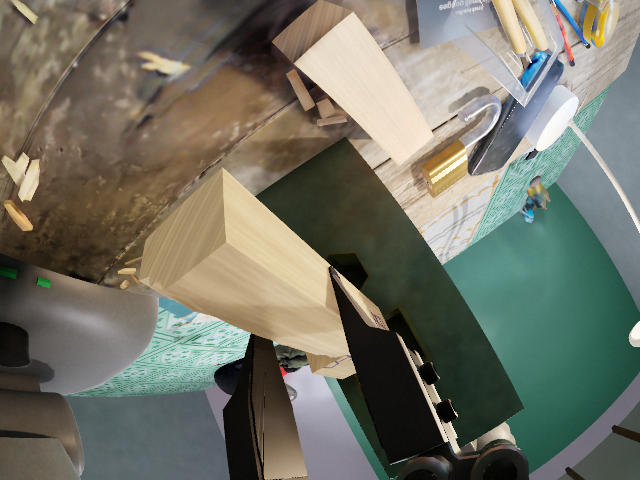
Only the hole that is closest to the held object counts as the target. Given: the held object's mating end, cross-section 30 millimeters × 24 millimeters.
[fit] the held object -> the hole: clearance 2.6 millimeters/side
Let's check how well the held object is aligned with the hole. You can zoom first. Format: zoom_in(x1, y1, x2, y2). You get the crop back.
zoom_in(140, 140, 480, 480)
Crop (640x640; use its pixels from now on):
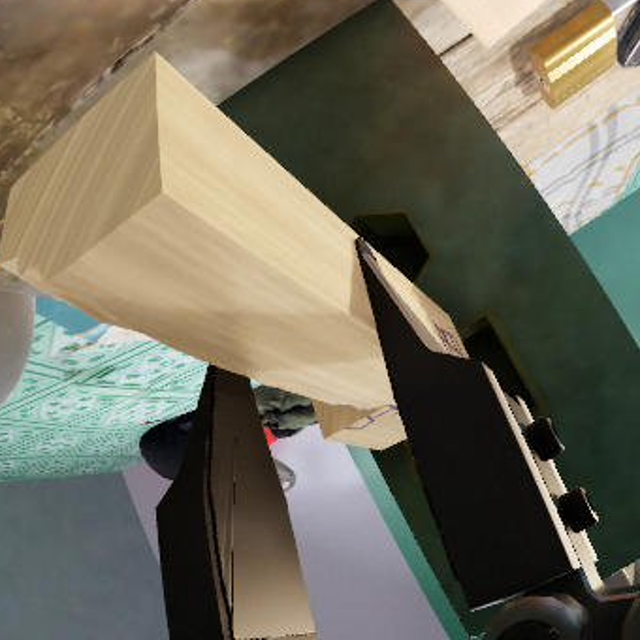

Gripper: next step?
Tilt the held object's rear end 10.2° right and 12.1° down in the image, pivoting on its leading end. Shift the held object 8.5 mm right and 4.0 mm down in the image. Then guide it straight in.

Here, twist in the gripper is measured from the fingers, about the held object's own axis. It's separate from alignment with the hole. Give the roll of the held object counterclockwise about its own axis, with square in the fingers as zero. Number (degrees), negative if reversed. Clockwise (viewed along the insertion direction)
-0.2

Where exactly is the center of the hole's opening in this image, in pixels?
[453, 397]

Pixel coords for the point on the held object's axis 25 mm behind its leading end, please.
[371, 362]

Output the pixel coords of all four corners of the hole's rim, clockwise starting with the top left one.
[371, 380], [485, 315], [540, 411], [419, 474]

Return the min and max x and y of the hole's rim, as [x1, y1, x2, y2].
[371, 315, 540, 474]

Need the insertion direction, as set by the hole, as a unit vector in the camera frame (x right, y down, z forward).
[0.35, 0.32, 0.88]

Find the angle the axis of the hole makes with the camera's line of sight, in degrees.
8.5

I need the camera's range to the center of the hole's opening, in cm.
14.1 cm

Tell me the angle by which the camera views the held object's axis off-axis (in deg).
24.8

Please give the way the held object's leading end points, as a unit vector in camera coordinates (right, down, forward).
[0.50, 0.49, 0.72]

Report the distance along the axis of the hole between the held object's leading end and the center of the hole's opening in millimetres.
Unclear when looking along the axis: about 0 to 12 mm. A side view would settle it.

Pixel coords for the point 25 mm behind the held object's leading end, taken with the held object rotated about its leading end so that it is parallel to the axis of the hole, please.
[390, 386]

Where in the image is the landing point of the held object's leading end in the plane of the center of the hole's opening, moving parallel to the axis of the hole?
[421, 382]
